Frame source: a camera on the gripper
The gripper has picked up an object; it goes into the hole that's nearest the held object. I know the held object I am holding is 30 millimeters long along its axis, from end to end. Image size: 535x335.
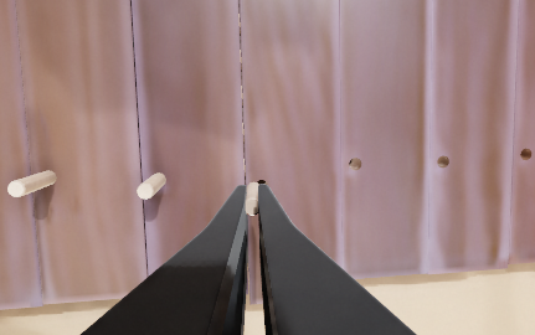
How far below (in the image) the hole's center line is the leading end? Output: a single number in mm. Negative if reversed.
-0.5
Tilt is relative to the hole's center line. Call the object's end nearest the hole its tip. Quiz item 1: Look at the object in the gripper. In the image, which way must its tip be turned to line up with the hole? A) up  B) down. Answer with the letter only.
A
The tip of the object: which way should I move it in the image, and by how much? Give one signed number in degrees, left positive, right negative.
3°
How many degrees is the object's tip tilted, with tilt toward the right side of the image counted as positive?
3°
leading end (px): (253,188)
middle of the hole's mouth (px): (261,186)
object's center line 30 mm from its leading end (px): (252,207)
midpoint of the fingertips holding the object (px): (253,199)
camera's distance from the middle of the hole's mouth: 13.9 cm
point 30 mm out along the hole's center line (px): (267,207)
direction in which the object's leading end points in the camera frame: [-0.05, -0.04, 1.00]
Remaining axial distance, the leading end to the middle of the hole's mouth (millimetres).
Can't tell exactly from nearly end-on: about 0 to 8 mm. A look from the side would settle it.
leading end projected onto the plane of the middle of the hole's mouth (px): (253,185)
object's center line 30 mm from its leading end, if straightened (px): (258,211)
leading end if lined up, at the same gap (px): (262,189)
